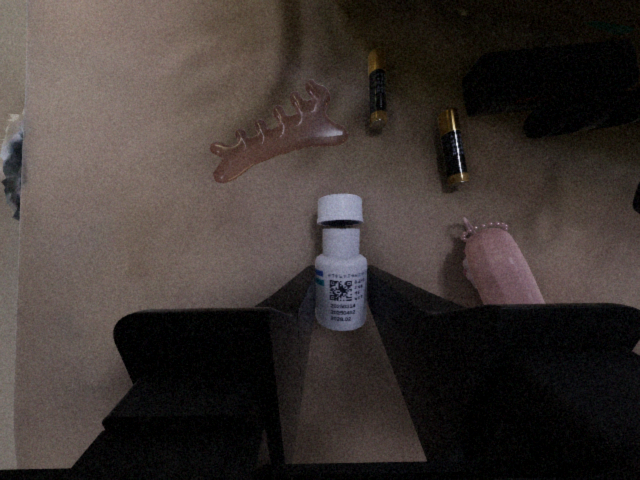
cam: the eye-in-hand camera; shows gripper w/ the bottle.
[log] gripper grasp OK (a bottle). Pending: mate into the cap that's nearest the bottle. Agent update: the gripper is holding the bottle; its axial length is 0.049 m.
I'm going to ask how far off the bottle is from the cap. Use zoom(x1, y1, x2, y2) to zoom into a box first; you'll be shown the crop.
zoom(240, 200, 410, 370)
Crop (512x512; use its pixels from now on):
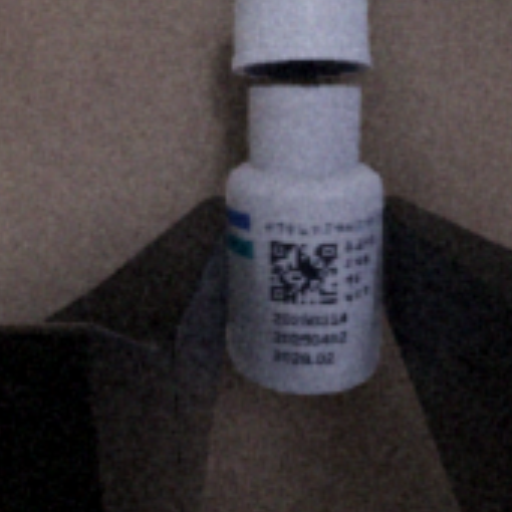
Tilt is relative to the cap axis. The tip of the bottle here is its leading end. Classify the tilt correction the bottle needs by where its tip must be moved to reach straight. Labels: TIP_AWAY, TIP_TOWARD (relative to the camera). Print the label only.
TIP_AWAY
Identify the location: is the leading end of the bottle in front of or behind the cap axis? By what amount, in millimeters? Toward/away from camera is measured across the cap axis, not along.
Unclear from this view: probably between 12.0 mm in front and 5.0 mm behind. A closer look or another angle would help.
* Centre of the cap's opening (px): (301, 70)
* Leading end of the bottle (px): (303, 87)
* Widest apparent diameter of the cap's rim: 118 px
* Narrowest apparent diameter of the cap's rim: 17 px
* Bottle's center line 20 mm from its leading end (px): (303, 201)
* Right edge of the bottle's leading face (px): (359, 86)
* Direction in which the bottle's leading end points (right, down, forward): [-0.01, -1.00, -0.08]
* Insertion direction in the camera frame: [-0.01, -1.00, 0.06]
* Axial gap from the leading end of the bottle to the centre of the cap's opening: 3.6 mm
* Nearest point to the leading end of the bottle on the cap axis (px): (301, 90)
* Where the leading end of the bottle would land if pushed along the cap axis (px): (303, 66)
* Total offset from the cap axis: 4.6 mm
